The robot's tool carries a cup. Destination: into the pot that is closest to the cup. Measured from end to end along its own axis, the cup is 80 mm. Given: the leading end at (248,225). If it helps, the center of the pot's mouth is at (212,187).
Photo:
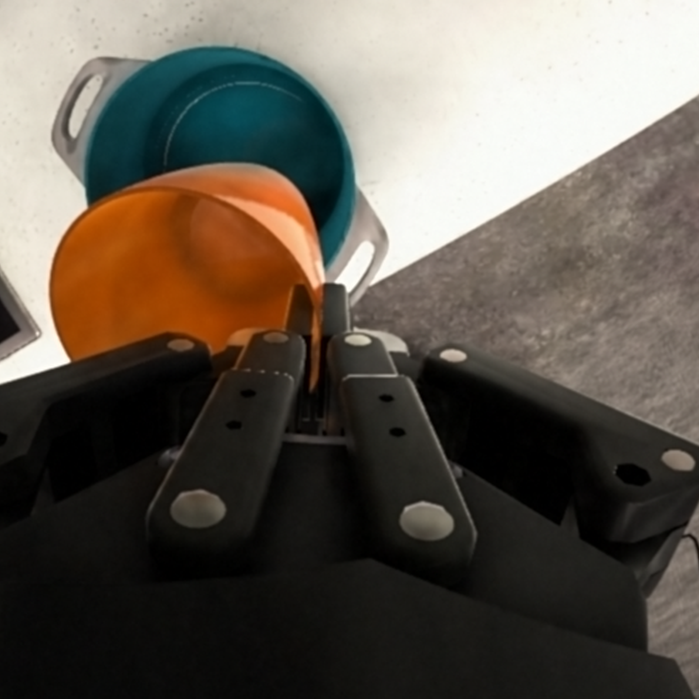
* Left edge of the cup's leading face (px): (187,221)
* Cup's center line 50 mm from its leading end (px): (208,281)
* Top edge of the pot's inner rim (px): (211,49)
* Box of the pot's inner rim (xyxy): [88, 50, 351, 315]
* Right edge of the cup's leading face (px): (312,228)
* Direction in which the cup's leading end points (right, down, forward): [0.21, -0.35, 0.91]
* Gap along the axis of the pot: 11.0 mm
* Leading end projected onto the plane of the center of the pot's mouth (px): (252,218)
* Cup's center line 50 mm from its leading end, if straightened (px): (221,263)
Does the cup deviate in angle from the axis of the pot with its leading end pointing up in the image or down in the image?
Up
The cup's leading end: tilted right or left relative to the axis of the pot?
Right
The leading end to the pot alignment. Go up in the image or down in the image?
Up
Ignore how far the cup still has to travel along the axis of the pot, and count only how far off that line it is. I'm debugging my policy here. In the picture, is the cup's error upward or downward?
Downward
